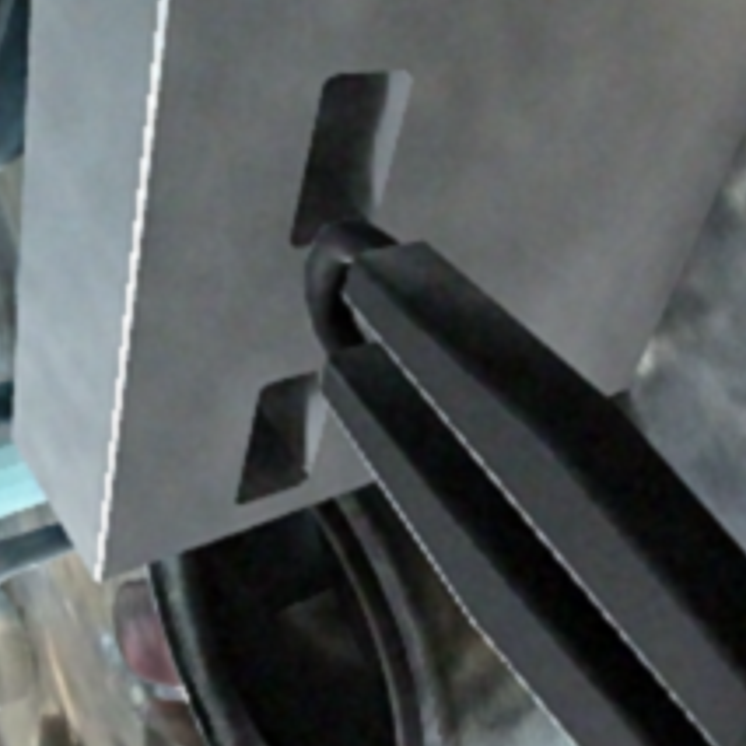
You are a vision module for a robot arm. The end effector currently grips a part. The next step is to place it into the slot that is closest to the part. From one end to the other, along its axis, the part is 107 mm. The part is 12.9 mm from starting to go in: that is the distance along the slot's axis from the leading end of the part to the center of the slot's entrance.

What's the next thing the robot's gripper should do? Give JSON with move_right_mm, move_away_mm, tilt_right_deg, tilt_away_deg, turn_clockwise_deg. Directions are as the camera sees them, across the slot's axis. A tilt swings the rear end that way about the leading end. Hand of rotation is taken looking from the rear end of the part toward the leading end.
{"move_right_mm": 8.2, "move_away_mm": 7.9, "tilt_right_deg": 0, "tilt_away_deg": 0, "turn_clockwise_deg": 0}
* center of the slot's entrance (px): [350, 161]
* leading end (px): [315, 249]
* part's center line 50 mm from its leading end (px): [671, 665]
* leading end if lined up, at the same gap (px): [418, 234]
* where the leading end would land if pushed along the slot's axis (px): [246, 169]
